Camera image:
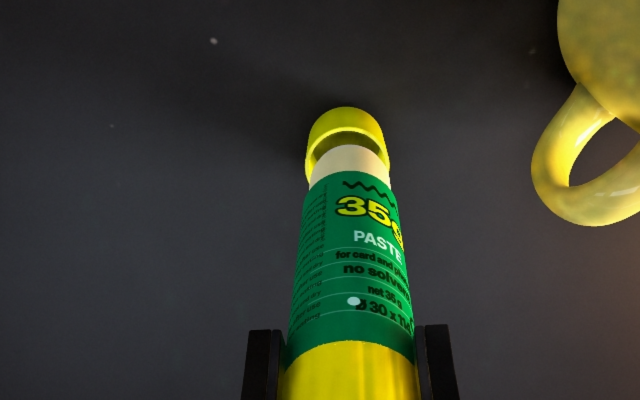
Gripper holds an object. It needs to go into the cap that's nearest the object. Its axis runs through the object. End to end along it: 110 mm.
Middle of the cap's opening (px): (347, 167)
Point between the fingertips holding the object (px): (351, 350)
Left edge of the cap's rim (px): (308, 169)
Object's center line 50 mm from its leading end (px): (350, 263)
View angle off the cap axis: 21.2°
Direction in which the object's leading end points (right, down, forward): [0.04, -0.52, 0.85]
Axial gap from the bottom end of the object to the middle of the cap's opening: 8.6 mm
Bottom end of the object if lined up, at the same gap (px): (347, 176)
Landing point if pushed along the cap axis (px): (348, 166)
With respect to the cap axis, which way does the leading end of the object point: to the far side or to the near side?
Near side
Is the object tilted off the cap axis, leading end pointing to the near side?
Yes
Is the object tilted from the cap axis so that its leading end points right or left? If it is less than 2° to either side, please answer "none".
none
